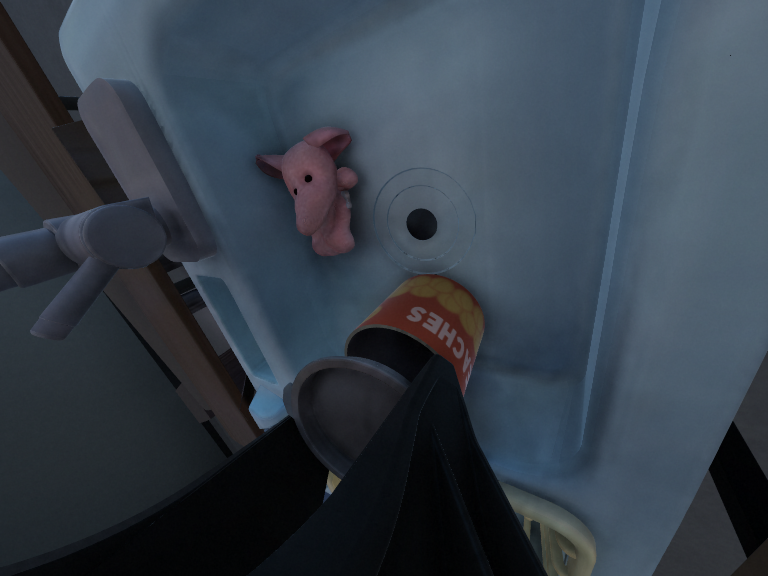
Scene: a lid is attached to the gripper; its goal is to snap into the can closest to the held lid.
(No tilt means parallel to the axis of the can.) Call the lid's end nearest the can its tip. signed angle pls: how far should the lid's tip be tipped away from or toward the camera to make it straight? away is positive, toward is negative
-12.0°
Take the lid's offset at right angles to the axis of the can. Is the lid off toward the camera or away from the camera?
toward the camera
